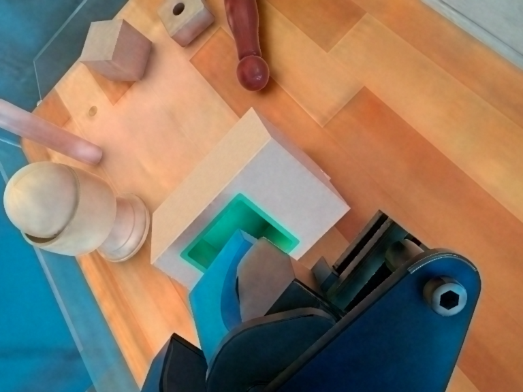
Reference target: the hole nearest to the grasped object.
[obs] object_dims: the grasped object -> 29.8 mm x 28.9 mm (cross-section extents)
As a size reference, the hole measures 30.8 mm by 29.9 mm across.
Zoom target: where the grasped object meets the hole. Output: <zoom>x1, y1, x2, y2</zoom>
<zoom>100, 142, 350, 392</zoom>
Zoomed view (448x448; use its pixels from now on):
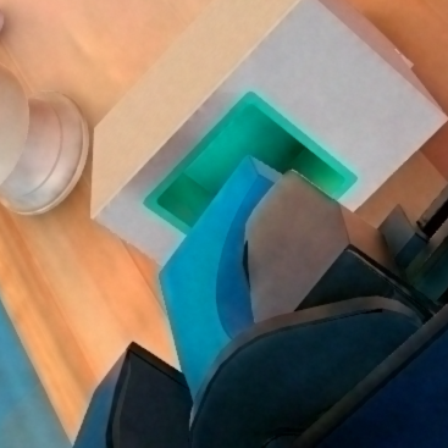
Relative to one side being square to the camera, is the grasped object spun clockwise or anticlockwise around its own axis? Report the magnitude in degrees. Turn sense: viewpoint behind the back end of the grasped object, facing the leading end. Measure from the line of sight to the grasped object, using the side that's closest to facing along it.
32 deg anticlockwise
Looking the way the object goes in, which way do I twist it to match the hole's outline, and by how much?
Clockwise, 6°
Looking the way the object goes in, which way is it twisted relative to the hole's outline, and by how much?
Counterclockwise, 6°
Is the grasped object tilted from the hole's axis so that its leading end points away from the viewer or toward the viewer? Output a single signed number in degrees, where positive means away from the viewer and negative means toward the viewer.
1
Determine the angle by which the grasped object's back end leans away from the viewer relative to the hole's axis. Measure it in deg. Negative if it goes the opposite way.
-1
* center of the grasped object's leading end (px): (260, 246)
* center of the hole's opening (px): (252, 190)
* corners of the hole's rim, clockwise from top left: (250, 102), (346, 179), (253, 271), (154, 201)
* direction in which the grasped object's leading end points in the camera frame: [-0.25, -0.35, 0.90]
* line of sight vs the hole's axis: 30 deg
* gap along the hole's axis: 25.4 mm
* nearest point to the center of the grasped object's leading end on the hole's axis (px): (269, 254)
